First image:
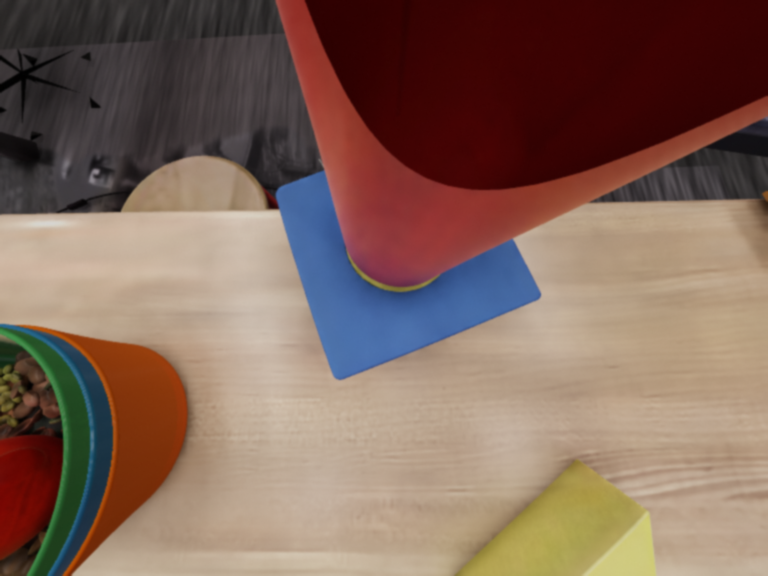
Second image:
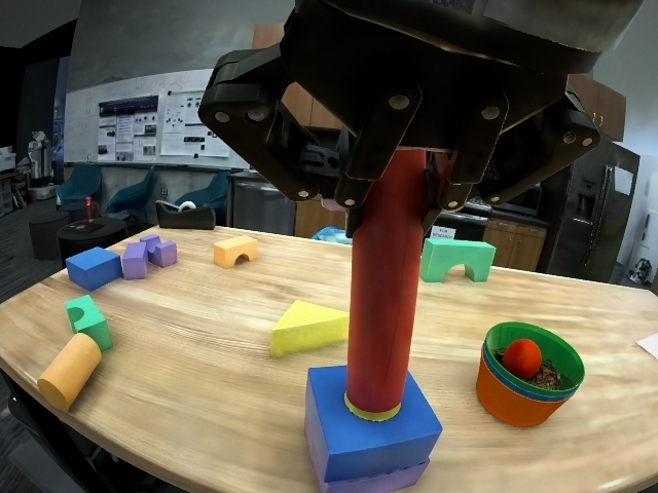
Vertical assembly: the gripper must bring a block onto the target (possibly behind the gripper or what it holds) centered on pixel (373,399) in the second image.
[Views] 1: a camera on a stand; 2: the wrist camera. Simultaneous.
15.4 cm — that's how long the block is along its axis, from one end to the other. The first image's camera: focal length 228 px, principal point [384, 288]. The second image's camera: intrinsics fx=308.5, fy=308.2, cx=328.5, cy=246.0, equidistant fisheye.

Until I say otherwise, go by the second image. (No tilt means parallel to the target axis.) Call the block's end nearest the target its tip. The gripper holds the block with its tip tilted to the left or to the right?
The tip is tilted to the right.

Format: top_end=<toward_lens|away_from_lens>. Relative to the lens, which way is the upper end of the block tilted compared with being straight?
top_end=away_from_lens

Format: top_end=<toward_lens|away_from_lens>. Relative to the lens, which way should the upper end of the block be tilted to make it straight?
top_end=toward_lens

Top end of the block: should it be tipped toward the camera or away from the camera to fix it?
toward
